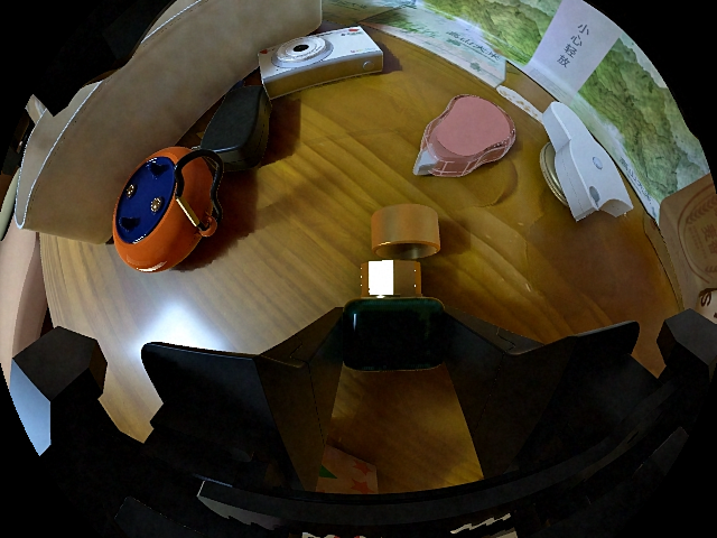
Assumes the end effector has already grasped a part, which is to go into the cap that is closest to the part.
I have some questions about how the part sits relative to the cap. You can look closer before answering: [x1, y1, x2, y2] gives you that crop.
[260, 190, 470, 400]
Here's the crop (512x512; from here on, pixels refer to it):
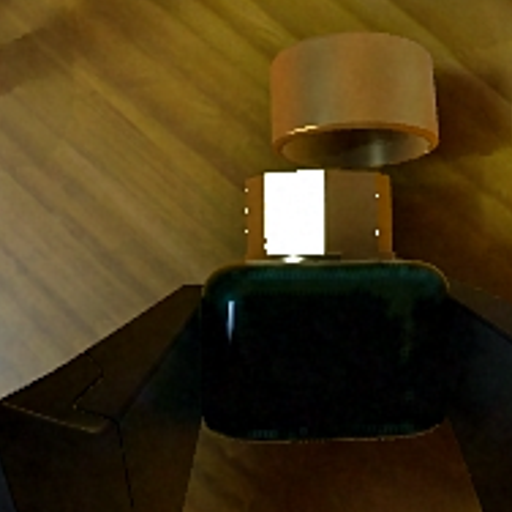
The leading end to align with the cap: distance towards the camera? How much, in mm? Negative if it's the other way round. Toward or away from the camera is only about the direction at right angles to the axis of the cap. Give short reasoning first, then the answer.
Leading end at (318, 176), cap at (355, 149)
Gap along the axis ≈ 5.2 mm
Pushed straight in, it lands at (317, 147)
Its miss has a component of 3.4 px nearer to the camera
Scale that way ≈ 1.43 px/mm
Offset = 3.4 / 1.43 = 2.4 mm
Answer: -2.4
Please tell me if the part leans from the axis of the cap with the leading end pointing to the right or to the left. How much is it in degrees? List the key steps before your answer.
Leading end at (318, 176)
30 mm back along its center line: (319, 347)
If it were straight, that would be at (320, 349)
The difference has a component of 1.4 px to the left
At about 5.77 px/mm, that's 1.4 / 5.77 = 0.2 mm
Its back end leans asin(0.2 / 30) = 0° that way
Answer: 0 deg
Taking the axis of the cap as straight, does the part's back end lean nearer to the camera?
No
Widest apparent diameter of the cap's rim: 148 px
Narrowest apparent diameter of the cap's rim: 38 px
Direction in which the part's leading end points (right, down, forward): [0.00, -0.99, 0.10]
